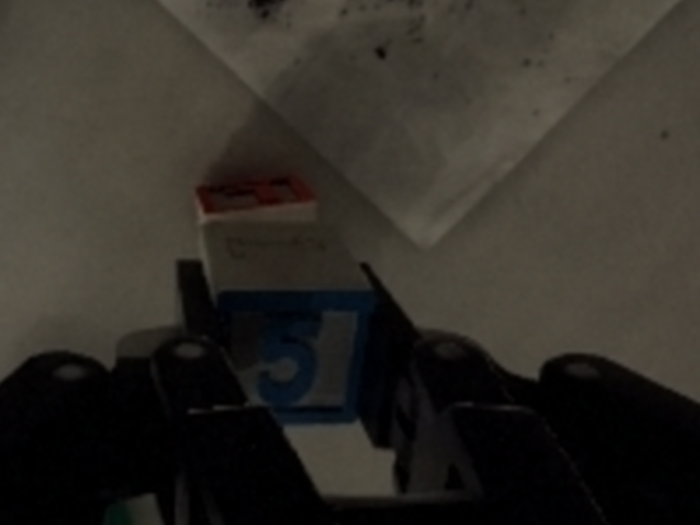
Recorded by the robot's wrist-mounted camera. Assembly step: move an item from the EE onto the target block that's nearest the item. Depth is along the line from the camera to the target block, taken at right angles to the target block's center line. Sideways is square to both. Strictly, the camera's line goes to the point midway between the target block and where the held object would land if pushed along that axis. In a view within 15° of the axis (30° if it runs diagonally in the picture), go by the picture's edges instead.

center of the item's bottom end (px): (263, 283)
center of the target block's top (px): (266, 263)
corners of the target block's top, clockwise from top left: (203, 214), (319, 199), (326, 309), (214, 324)
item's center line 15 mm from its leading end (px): (275, 318)
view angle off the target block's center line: 22 deg
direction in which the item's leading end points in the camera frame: [-0.05, -0.41, 0.91]
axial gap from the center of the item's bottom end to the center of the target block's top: 3.0 cm
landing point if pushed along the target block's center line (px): (244, 241)
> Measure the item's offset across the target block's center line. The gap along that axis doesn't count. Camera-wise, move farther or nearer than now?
Farther
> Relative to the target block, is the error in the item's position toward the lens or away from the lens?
Toward the lens
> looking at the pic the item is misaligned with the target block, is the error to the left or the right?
to the left
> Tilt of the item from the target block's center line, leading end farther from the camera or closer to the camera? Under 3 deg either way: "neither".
closer
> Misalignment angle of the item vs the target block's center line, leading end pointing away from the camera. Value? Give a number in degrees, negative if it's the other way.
-7
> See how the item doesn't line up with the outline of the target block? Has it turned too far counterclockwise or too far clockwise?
clockwise
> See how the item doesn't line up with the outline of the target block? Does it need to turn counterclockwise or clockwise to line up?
counterclockwise
